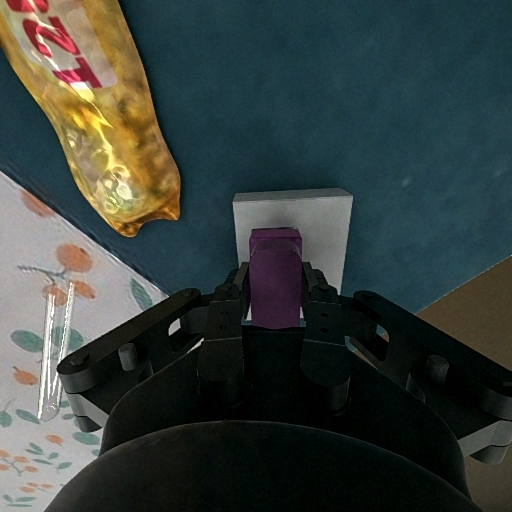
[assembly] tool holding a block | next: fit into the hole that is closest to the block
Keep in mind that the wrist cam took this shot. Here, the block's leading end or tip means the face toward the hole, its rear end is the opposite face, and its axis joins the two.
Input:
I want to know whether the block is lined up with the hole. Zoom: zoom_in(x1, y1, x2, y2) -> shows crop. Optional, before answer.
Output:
zoom_in(210, 200, 340, 330)
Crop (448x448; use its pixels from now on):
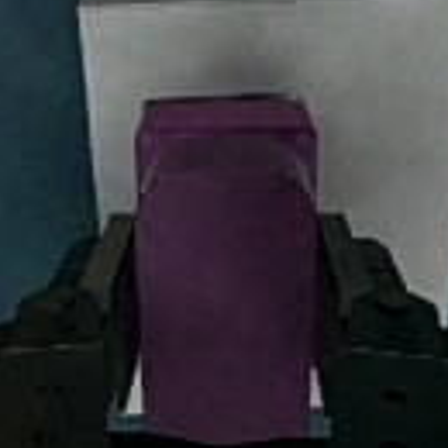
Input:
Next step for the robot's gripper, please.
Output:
Swing the block's rear end 4 degrees right and 8 degrees away from the camera, pivoting on its leading end. Then slide it straight in.
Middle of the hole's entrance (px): [225, 238]
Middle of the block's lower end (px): [226, 251]
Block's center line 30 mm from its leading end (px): [225, 322]
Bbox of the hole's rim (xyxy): [139, 91, 306, 362]
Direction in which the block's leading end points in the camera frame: [0.08, -0.33, 0.94]
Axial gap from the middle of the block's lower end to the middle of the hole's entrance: 0.52 cm
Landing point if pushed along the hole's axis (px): [224, 238]
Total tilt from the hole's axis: 9 degrees
